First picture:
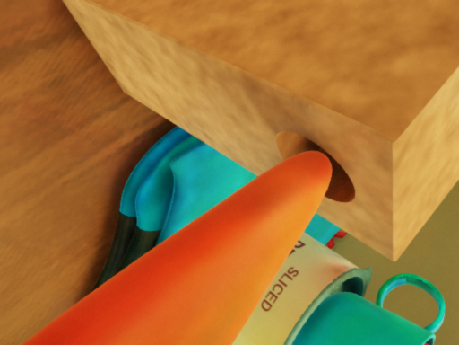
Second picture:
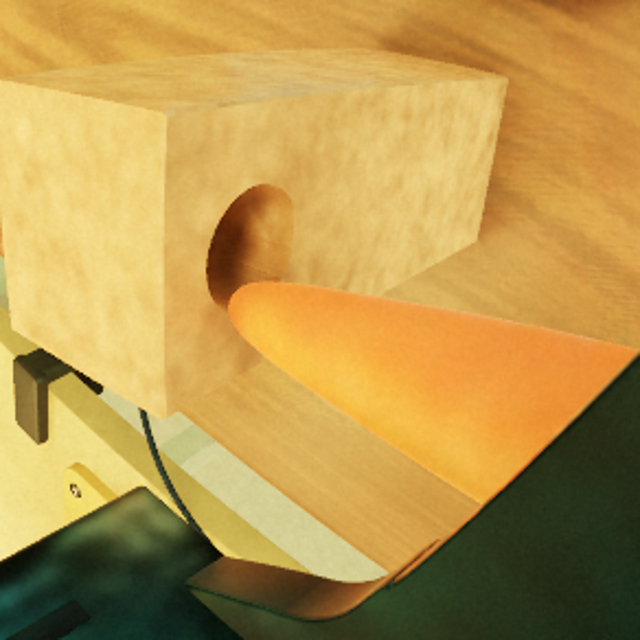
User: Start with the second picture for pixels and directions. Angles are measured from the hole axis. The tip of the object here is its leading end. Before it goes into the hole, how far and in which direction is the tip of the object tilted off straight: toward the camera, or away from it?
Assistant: 3° toward the camera
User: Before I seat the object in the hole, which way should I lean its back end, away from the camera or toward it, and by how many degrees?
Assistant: Toward the camera, by 3 degrees.
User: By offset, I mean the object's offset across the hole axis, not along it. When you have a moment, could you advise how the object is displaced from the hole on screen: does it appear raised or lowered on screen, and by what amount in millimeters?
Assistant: Lowered, 7.5 mm
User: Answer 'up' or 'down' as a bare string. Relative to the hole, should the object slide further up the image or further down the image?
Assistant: up
